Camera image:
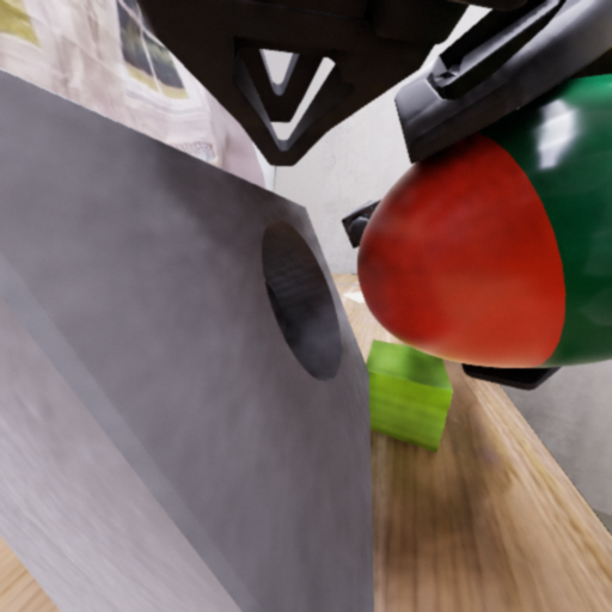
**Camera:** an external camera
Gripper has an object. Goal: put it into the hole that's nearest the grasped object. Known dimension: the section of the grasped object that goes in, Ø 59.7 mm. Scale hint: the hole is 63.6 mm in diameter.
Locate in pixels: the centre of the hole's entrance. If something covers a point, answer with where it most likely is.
[312, 298]
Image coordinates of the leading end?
[362, 292]
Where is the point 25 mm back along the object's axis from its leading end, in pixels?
[449, 263]
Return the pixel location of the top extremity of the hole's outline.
[287, 222]
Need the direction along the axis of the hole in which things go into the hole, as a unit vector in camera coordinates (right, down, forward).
[-0.88, 0.29, 0.37]
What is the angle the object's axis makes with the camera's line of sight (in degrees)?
84.6
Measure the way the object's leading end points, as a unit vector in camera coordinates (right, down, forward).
[-0.88, 0.30, 0.37]
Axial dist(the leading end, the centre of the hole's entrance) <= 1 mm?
No
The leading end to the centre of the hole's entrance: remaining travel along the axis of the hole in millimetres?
19.7 mm
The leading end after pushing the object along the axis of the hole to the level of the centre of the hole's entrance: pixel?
[308, 309]
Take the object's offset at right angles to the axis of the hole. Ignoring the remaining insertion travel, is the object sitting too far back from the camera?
No.
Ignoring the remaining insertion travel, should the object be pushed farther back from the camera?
Yes.
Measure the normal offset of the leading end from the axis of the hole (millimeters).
8.8
